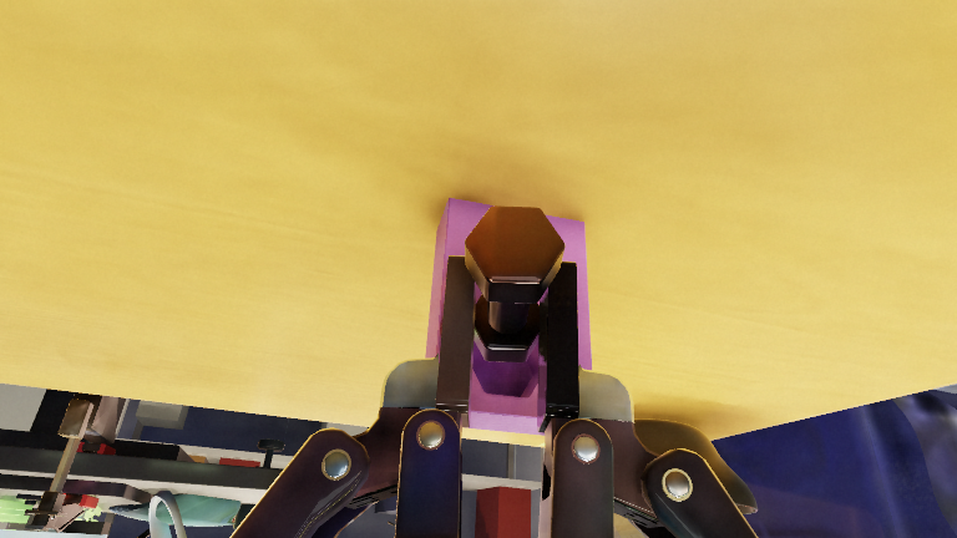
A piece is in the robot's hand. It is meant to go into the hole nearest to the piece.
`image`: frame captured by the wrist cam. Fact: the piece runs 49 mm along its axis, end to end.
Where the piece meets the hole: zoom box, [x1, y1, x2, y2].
[370, 160, 630, 420]
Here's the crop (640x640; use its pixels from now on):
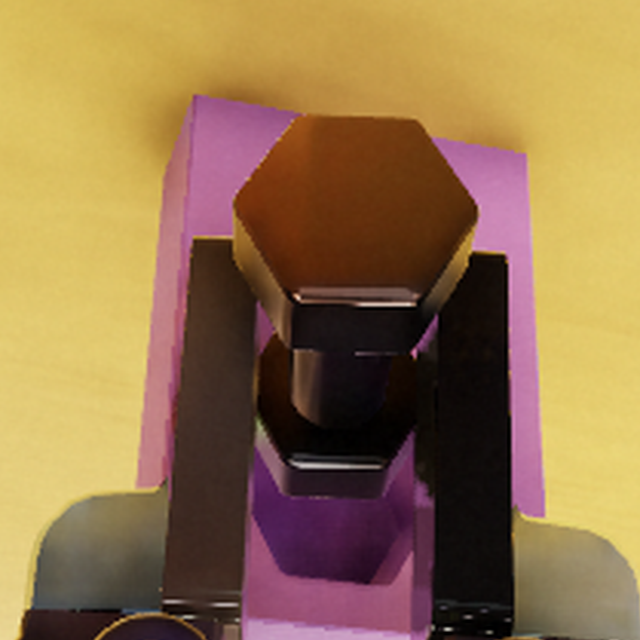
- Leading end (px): x=333, y=425
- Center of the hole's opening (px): x=338, y=483
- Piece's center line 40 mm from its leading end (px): x=351, y=254
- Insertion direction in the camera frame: [-0.25, 0.43, 0.87]
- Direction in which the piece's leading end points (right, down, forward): [0.00, 0.49, 0.87]
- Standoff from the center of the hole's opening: 14 mm
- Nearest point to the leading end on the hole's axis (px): x=373, y=448
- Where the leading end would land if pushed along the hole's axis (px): x=301, y=462
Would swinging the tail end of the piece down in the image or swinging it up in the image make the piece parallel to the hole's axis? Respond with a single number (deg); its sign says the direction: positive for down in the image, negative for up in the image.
3
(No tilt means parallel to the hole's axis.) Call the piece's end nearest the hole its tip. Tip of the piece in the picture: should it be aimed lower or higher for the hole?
higher
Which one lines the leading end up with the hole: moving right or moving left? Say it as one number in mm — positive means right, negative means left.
5
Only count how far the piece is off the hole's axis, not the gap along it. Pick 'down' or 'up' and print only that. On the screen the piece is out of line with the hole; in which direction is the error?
up
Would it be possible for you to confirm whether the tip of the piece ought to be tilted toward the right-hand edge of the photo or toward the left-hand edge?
It ought to be tilted toward the left-hand edge.
